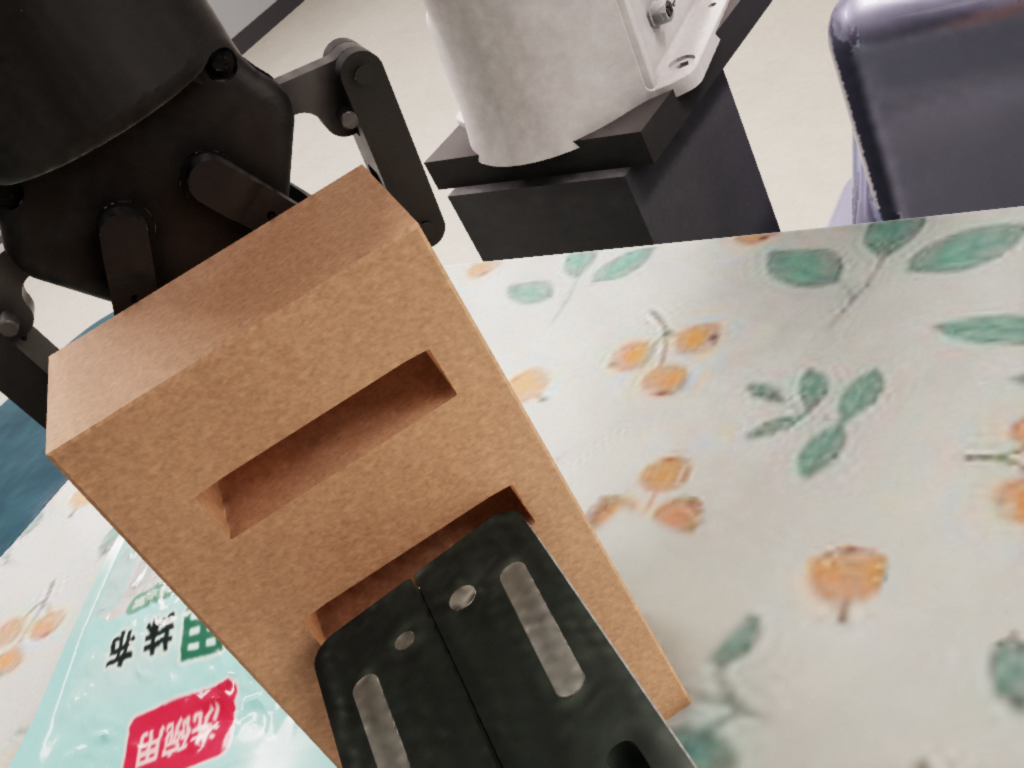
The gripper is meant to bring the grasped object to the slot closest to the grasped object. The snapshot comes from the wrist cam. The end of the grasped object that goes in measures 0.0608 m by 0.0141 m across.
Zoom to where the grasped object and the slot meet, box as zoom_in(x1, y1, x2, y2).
zoom_in(250, 308, 710, 768)
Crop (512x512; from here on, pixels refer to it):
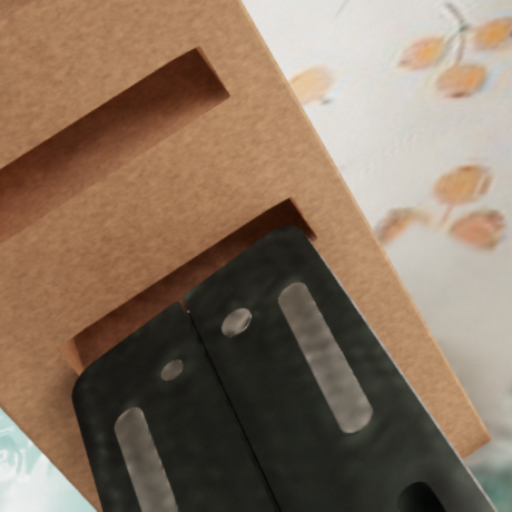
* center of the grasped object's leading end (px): (196, 317)
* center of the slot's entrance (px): (189, 291)
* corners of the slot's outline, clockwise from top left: (55, 347), (290, 194), (318, 238), (89, 388)
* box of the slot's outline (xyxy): [55, 194, 318, 388]
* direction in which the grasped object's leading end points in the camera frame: [-0.33, -0.39, 0.86]
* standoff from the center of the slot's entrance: 6.0 mm
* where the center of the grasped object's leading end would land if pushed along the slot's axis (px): (188, 301)
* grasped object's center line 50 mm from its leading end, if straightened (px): (271, 472)

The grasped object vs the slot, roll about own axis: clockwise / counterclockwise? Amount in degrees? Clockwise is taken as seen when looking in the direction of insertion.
counterclockwise, 4°

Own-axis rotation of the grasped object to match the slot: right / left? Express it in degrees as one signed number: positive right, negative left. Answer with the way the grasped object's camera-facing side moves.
4

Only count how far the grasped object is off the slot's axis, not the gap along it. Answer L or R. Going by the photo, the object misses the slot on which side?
L

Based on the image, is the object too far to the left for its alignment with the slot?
Yes

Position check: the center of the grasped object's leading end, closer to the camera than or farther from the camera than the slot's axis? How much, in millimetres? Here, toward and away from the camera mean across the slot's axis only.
farther, 2.3 mm

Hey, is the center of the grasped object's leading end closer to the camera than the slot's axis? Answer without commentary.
no

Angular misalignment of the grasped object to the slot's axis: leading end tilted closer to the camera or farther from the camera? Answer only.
farther

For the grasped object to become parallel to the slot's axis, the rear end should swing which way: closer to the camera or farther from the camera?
farther
